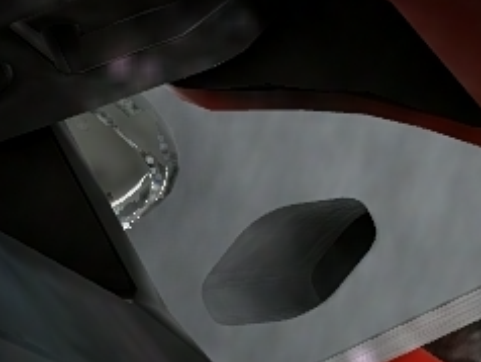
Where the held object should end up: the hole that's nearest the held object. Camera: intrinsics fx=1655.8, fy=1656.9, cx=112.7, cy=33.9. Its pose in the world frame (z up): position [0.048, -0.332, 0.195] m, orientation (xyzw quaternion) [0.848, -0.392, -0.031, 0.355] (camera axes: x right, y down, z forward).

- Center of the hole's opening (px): [286, 262]
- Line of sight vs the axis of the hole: 24°
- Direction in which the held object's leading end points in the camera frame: [0.51, 0.47, 0.72]
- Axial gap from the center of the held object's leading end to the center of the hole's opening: 18.0 mm
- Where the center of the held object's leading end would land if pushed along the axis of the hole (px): [203, 210]
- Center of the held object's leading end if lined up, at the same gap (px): [217, 269]

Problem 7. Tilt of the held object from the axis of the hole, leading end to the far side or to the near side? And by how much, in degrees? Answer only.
3° to the near side

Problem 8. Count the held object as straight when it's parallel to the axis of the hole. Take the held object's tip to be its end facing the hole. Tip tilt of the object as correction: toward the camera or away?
As correction, the tip should be tilted 3° away from the camera.

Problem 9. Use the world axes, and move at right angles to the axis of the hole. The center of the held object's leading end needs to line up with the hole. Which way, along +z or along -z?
+z

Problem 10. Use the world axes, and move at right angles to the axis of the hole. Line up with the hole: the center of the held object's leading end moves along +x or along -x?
+x

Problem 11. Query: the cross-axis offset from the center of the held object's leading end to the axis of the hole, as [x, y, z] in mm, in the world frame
[4.7, -5.3, 9.5]

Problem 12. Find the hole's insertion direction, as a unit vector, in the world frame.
[0.00, -0.87, -0.49]

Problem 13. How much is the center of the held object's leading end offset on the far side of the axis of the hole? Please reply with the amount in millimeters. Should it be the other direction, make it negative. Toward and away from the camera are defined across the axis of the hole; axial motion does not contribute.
10.0

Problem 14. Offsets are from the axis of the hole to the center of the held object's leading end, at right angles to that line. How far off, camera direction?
10.0 mm too far from the camera.
